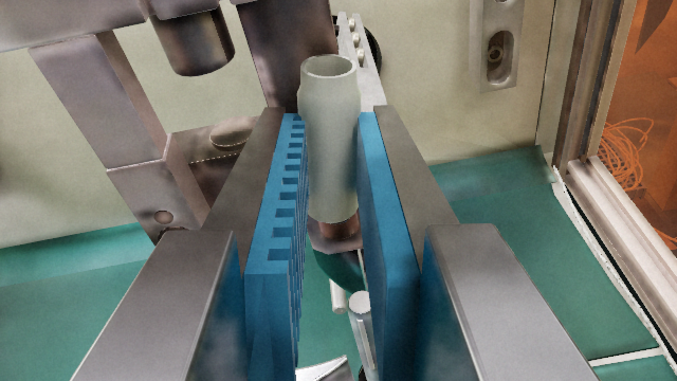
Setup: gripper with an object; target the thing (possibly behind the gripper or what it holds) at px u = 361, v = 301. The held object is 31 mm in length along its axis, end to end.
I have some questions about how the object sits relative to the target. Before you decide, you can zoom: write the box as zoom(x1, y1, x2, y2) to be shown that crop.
zoom(130, 0, 510, 380)
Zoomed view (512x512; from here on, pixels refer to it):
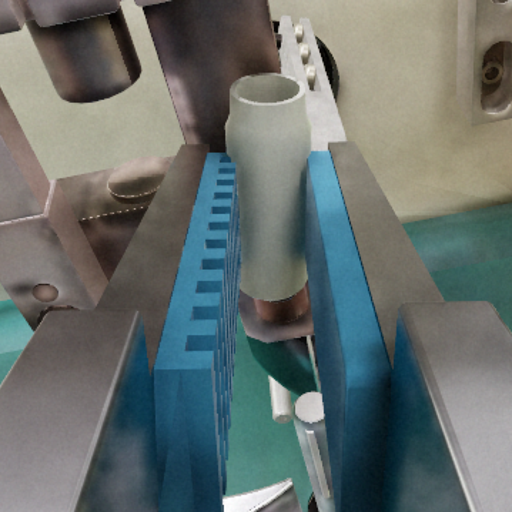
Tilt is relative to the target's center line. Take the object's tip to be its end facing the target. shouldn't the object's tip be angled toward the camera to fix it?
no
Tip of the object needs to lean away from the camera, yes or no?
Yes
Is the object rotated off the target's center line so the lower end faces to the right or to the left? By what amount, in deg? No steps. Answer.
10° left
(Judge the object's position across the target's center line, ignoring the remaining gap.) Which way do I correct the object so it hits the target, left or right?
right
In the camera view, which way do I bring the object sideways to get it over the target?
To the right
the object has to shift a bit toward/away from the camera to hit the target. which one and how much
toward, 7.1 mm
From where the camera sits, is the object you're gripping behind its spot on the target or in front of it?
Behind
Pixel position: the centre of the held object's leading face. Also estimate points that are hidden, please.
(271, 277)
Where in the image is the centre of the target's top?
(311, 406)
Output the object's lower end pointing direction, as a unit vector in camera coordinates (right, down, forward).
[0.01, 0.78, 0.63]
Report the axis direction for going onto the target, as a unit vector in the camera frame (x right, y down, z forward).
[0.17, 0.71, 0.69]
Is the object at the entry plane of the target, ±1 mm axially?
No
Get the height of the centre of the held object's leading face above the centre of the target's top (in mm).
25.2
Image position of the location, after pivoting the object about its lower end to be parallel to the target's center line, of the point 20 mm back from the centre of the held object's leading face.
(244, 172)
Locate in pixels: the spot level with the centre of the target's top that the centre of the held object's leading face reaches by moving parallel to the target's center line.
(296, 375)
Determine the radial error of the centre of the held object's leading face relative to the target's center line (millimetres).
7.2
